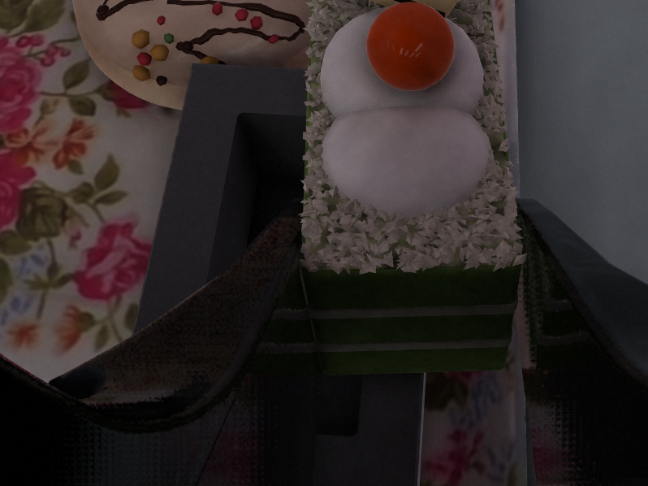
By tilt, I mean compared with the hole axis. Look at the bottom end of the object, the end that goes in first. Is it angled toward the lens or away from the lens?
toward
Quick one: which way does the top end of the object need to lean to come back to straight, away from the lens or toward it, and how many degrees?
Toward the lens, 5.1°
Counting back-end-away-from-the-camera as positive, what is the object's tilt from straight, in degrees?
5.1 degrees
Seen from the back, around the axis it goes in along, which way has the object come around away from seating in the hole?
Counterclockwise
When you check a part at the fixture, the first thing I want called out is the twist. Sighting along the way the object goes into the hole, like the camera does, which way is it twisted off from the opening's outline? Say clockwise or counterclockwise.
counterclockwise
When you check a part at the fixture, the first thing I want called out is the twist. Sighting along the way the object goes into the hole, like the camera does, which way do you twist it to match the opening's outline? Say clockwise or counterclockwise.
clockwise
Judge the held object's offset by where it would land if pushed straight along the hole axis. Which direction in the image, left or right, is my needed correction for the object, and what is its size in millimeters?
Left, 22.2 mm
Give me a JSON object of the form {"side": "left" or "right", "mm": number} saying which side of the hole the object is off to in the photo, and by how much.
{"side": "right", "mm": 22.2}
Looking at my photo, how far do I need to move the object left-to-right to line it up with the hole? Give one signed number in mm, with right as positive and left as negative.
-22.2 mm
